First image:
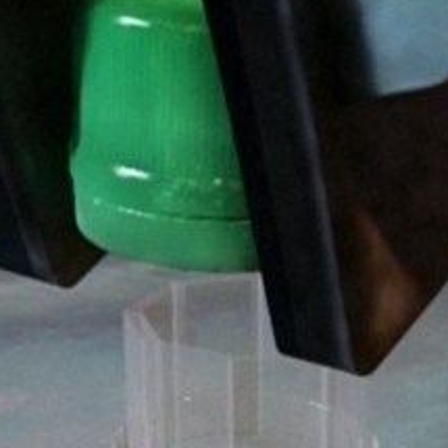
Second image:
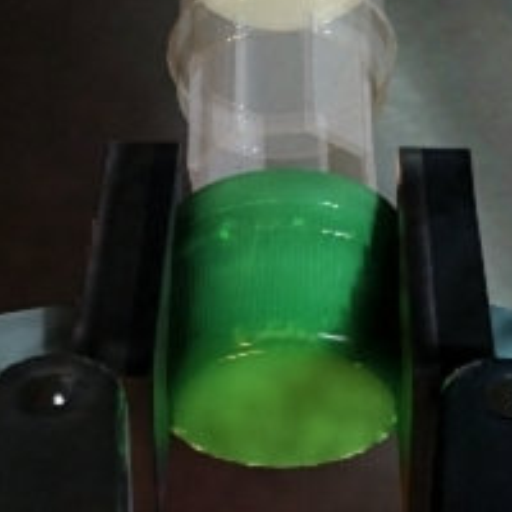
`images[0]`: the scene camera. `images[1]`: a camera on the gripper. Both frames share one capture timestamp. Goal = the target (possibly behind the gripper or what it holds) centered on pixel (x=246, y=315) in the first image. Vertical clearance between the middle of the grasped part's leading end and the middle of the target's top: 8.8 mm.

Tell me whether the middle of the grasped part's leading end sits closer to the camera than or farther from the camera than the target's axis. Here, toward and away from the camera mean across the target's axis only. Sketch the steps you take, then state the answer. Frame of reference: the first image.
The first image: leading end at (232, 222), target at (246, 315)
The second image: leading end at (285, 240), target at (283, 182)
Let g be the gap along the axis, d the offset away from the first image's camera, and s the offset to the right in the first image
s ≈ -1.2 mm
In the first image it looks 7.6 mm out along the axis: 0.93 g + 0.36 d = 7.6
In the second image it looks 0.0 mm across the axis (right is positive): 0.57 d - 0.82 s = 0.0
Solving: g = 8.8 mm, d = -1.7 mm
Final answer: closer
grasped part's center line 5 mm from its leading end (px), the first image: (232, 163)
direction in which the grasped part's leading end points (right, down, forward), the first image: [-0.04, 0.92, 0.38]
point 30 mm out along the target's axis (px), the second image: (286, 434)
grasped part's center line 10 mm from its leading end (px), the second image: (285, 323)
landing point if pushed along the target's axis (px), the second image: (284, 171)
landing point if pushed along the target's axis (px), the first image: (232, 321)
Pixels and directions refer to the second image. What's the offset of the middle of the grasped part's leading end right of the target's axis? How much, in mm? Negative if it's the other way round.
0.0
